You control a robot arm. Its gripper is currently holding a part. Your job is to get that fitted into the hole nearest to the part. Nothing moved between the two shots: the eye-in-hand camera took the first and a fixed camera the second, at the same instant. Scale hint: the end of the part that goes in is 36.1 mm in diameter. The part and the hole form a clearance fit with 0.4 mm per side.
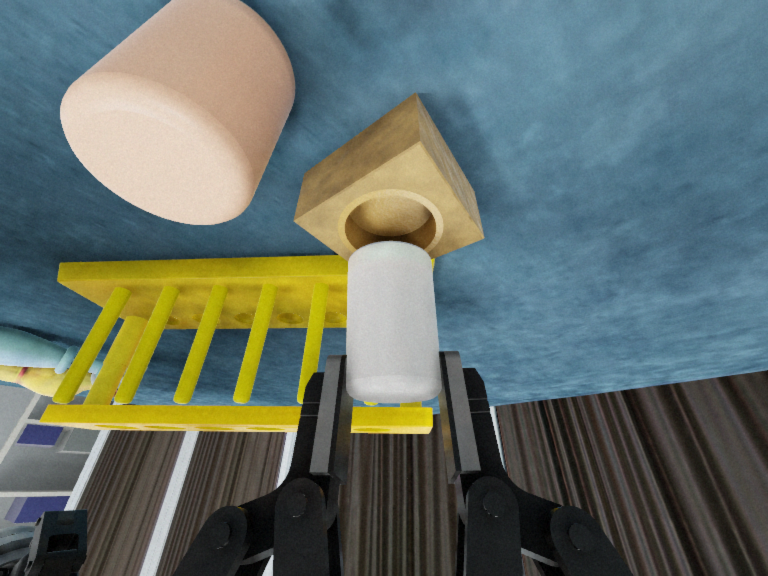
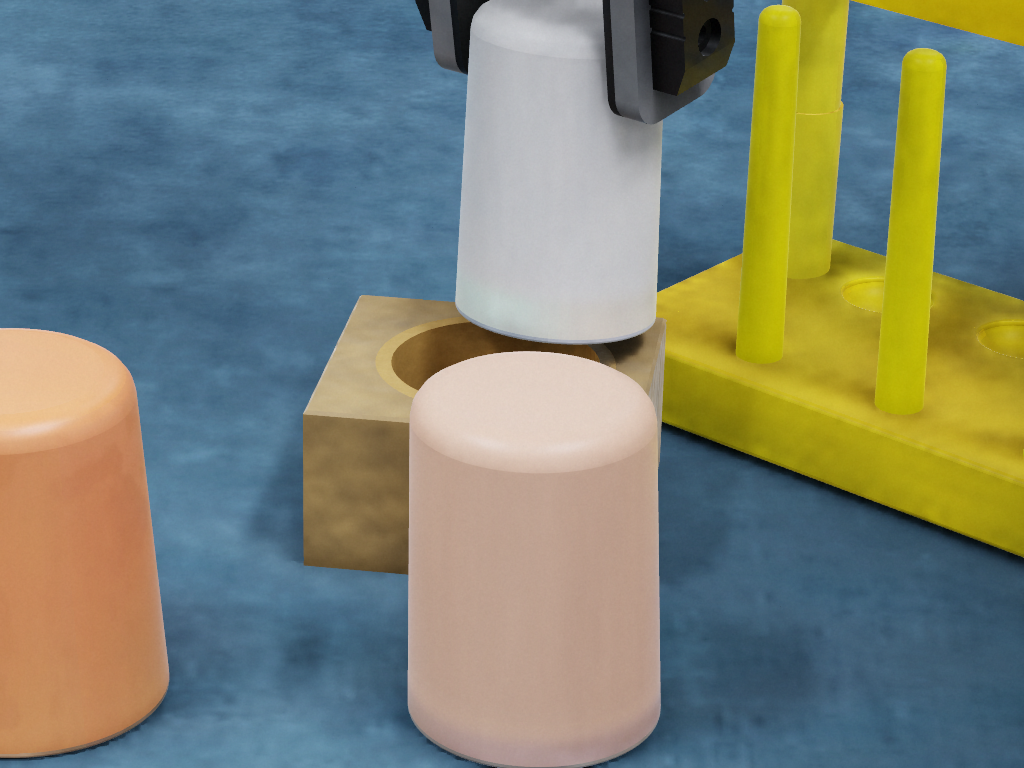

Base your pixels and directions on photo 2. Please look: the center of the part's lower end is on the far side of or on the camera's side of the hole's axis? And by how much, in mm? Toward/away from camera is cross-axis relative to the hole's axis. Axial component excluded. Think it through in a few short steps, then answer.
Photo 2: leading end at (555,311), hole at (495,362)
Photo 1: leading end at (389,265), hole at (390,231)
Let g be the gap along the axis, d the offset away from photo 2's camera, and s the offset to the right in photo 2
s ≈ 10.3 mm
In photo 2 it looks 9.4 mm out along the axis: 0.91 g + 0.41 d = 9.4
In photo 1 it looks -0.4 mm across the axis (right is positive): 0.67 d - 0.74 s = -0.4
Solving: g = 5.5 mm, d = 10.8 mm
Final answer: far side, 10.8 mm
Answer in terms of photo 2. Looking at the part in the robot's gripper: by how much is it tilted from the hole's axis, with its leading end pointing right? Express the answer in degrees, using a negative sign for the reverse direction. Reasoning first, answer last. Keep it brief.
Leading end at (555,311)
50 mm back along its center line: (577,38)
If it were straight, that would be at (563,44)
The difference has a component of 13.7 px right
At about 5.79 px/mm, that's 13.7 / 5.79 = 2.4 mm
Its rear end leans asin(2.4 / 50) = 3° that way, so its leading end points left
Final answer: -3
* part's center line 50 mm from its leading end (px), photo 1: (391,383)
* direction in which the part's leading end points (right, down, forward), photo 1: [-0.01, -0.89, 0.46]
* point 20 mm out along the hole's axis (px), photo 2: (498,257)
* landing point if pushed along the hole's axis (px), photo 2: (554,339)
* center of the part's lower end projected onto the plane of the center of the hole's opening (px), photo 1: (389,255)
